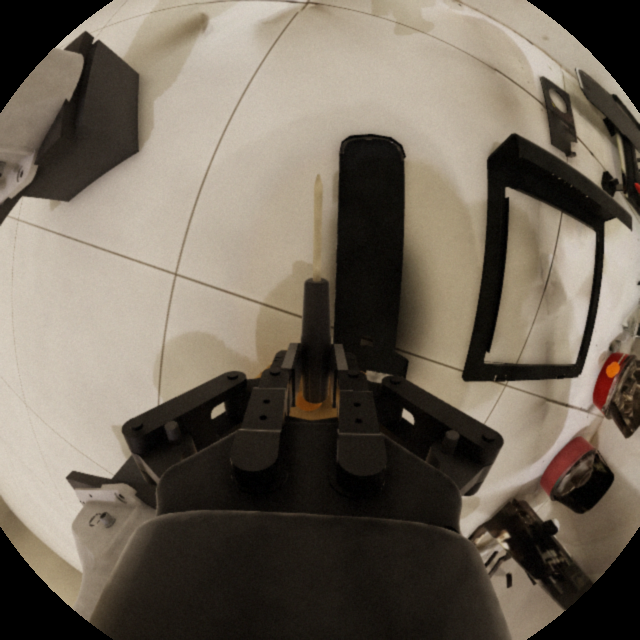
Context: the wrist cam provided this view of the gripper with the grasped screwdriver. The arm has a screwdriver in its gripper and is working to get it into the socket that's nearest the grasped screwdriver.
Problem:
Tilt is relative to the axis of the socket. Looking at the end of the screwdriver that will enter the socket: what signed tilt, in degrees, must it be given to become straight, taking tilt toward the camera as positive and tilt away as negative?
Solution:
-7°
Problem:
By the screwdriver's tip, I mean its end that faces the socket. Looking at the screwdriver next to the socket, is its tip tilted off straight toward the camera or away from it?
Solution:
Its tip is tilted off toward the camera.
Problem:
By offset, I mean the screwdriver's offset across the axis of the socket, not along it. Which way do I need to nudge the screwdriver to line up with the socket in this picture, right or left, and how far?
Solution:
Left, 4.6 mm
